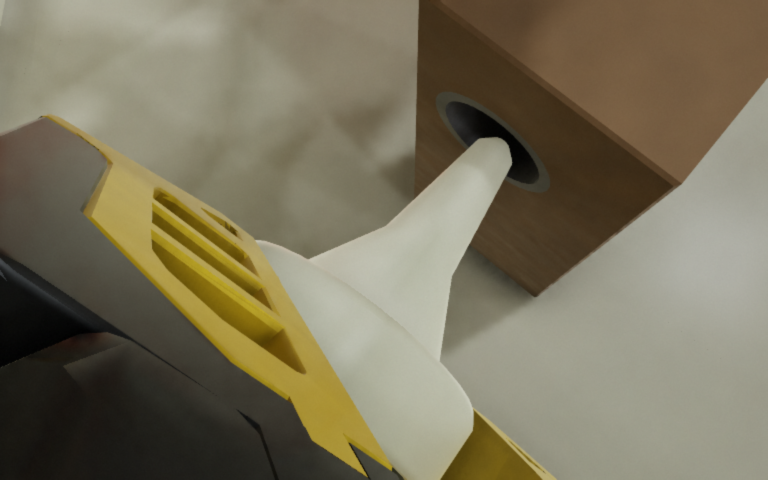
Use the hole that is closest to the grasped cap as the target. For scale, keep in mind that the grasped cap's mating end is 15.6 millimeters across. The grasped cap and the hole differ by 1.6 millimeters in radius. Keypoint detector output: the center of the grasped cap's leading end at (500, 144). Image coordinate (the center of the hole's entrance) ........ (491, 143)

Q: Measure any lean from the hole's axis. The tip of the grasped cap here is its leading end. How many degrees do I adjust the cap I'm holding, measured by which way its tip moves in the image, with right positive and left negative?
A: 3°

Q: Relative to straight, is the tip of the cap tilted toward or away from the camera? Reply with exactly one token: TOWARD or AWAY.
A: AWAY

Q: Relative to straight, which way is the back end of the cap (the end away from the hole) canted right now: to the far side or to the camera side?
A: Camera side

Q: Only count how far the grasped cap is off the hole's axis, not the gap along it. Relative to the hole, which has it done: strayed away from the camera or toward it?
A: toward

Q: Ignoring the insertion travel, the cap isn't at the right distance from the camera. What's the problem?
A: It's too close to the camera.

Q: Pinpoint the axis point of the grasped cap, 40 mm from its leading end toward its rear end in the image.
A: (342, 351)

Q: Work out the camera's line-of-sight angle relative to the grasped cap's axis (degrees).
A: 60°

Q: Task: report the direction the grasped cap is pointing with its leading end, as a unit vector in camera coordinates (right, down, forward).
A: [0.59, -0.74, 0.32]

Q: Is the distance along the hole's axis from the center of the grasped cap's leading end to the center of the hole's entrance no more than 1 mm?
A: Yes

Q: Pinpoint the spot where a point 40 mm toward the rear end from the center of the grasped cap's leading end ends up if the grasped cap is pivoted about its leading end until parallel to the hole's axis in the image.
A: (328, 344)

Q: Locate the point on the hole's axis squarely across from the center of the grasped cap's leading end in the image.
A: (488, 146)

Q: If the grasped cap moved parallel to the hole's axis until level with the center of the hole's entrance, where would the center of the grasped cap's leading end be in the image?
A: (503, 141)

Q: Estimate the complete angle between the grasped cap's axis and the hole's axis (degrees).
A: 11°
